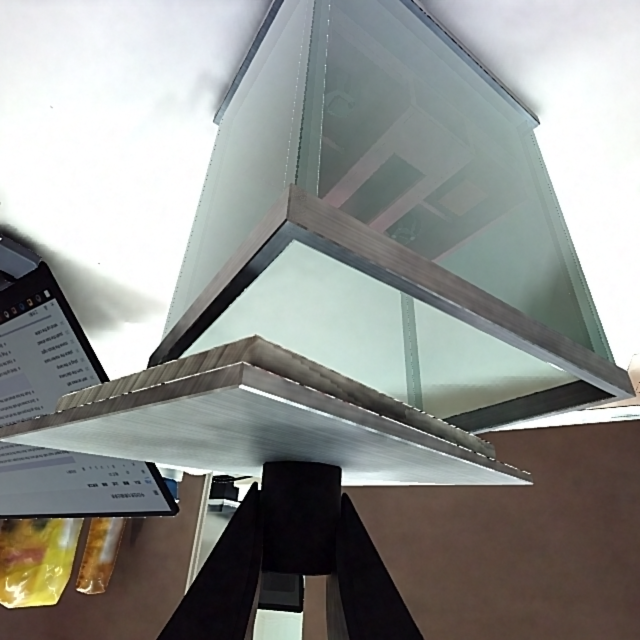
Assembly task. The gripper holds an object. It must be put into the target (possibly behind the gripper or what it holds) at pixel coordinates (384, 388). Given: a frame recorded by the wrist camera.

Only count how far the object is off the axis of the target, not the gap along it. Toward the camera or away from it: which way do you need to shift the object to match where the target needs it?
Away

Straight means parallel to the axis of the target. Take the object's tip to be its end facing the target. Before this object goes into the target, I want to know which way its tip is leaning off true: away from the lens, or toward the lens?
Toward the lens

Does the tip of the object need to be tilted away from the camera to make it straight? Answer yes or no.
yes

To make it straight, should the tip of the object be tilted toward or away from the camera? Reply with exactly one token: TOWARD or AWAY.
AWAY

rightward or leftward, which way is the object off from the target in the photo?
leftward

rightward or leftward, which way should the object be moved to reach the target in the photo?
rightward

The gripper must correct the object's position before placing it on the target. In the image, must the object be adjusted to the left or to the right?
To the right
